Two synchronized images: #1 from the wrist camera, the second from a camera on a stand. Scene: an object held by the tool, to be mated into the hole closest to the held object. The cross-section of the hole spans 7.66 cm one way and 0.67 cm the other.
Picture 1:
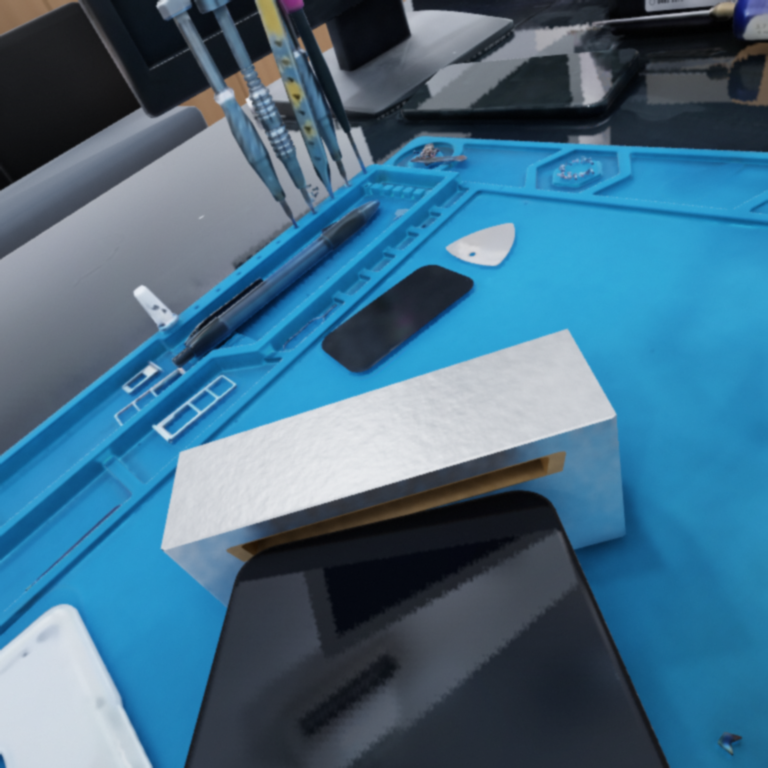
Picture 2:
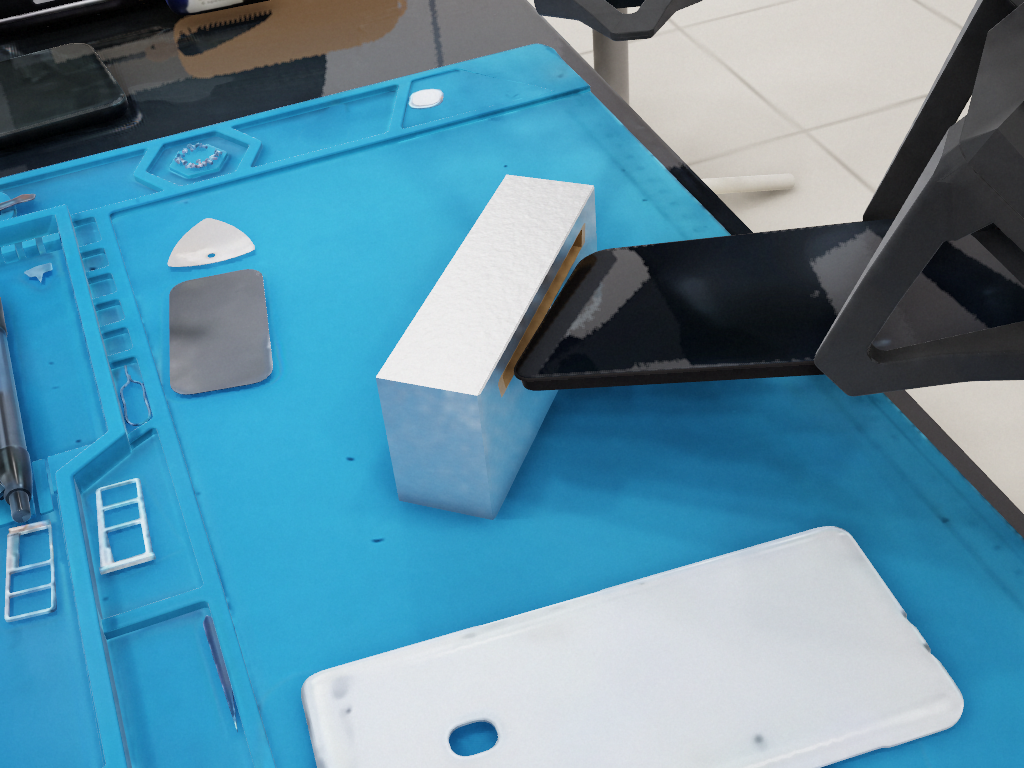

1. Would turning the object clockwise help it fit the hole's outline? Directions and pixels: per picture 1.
No.

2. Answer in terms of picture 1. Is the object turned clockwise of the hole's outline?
Yes.

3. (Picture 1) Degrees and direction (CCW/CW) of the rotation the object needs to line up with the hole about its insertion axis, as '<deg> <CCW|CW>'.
3.8 CCW

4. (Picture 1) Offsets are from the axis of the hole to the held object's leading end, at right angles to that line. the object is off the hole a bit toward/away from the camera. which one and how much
away, 3.7 mm

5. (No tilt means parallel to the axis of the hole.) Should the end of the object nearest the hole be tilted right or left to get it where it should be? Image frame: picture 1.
left

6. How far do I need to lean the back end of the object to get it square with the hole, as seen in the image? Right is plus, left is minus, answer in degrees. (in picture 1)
3.6°

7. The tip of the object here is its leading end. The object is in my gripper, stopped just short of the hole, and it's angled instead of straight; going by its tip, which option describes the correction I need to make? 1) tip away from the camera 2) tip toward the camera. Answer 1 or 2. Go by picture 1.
2

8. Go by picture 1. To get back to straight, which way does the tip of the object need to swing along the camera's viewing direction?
Toward the camera
